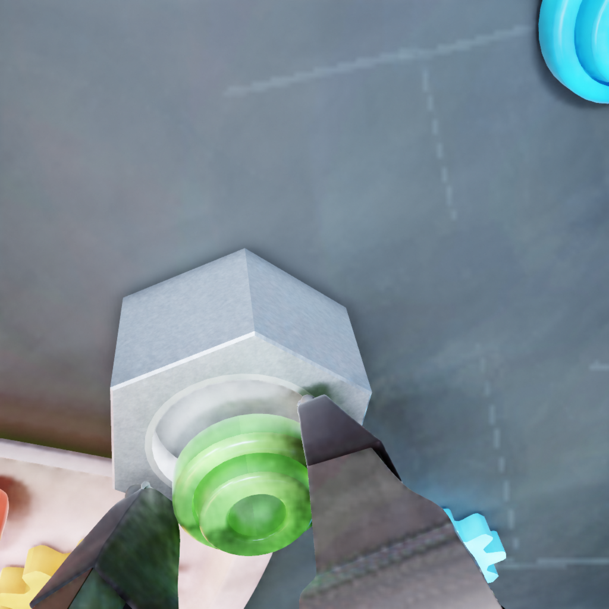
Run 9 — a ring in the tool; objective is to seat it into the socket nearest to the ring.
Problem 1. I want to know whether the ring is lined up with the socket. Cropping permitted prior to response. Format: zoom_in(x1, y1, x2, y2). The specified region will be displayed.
zoom_in(110, 290, 410, 590)
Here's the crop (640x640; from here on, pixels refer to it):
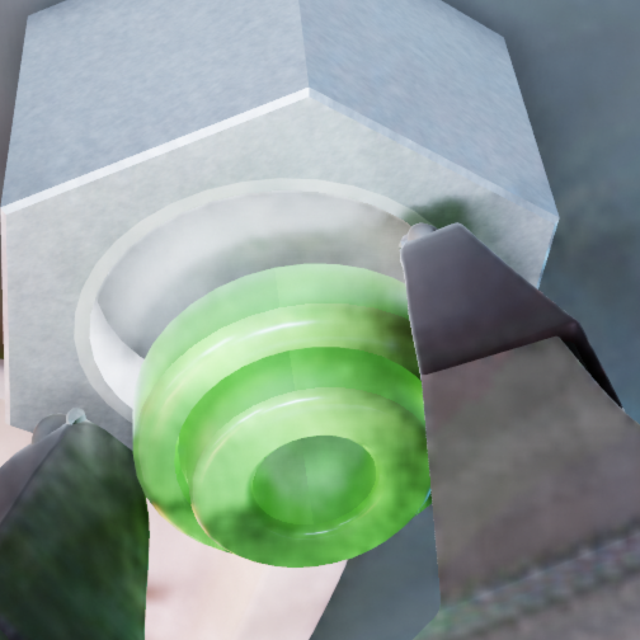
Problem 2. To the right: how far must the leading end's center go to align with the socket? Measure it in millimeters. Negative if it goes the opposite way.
-2
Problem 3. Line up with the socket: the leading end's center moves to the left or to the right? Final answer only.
Left
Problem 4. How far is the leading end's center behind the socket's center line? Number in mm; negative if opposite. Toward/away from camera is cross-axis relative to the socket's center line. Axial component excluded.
4
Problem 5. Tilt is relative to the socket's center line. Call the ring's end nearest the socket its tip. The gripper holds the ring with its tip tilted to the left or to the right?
The tip is tilted to the left.
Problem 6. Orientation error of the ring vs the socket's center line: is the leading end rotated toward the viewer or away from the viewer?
Away
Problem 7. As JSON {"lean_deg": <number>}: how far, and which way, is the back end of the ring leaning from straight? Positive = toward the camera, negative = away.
{"lean_deg": 6.4}
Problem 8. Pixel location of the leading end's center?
(300, 389)
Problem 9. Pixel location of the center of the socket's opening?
(275, 327)
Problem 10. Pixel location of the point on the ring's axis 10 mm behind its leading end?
(311, 463)
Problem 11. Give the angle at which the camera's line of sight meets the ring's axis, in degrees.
44.8
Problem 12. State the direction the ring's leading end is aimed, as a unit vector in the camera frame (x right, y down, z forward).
[-0.18, -0.50, 0.85]
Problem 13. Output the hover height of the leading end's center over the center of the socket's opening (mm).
5
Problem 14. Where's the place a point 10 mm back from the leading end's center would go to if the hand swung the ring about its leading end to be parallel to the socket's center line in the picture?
(307, 471)
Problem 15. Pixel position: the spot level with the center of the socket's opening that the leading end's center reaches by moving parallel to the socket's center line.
(296, 350)
